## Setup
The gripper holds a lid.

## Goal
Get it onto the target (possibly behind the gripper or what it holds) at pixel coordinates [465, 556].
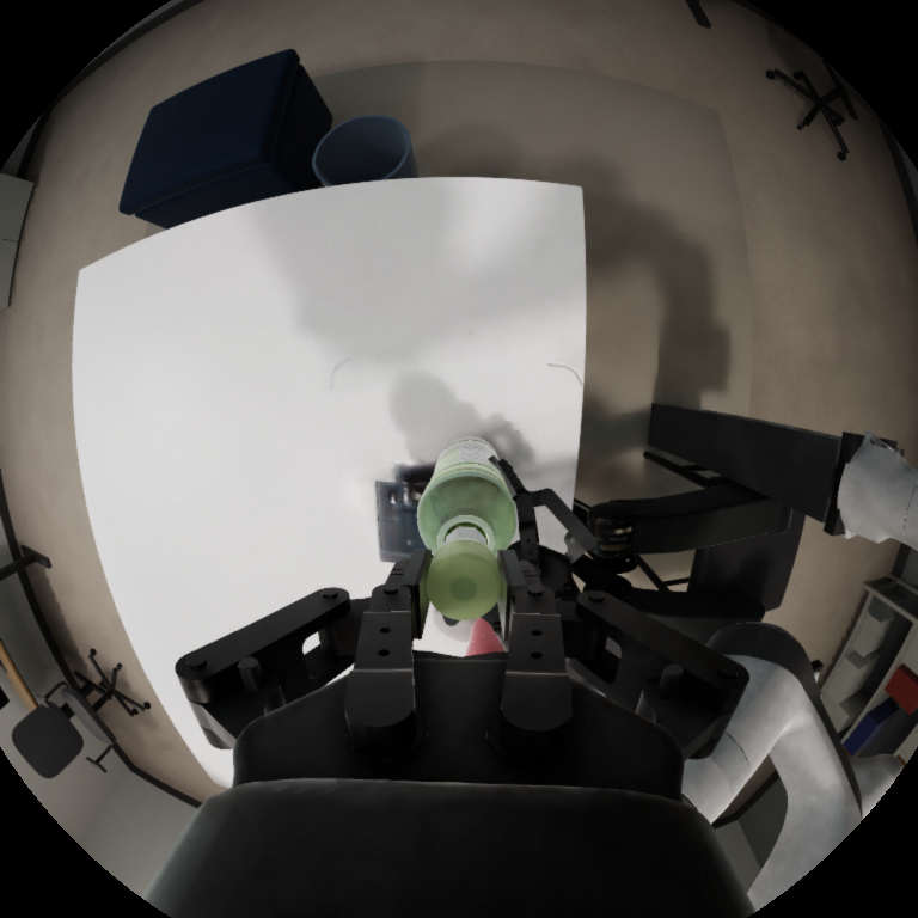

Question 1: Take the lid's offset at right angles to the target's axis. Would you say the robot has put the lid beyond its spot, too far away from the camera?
No
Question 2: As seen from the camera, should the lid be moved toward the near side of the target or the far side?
far
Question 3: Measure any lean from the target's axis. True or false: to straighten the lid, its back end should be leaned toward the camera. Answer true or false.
false
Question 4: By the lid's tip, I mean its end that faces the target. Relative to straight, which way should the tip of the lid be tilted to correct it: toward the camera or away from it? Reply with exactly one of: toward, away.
toward
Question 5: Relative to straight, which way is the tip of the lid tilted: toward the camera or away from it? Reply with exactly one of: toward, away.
away
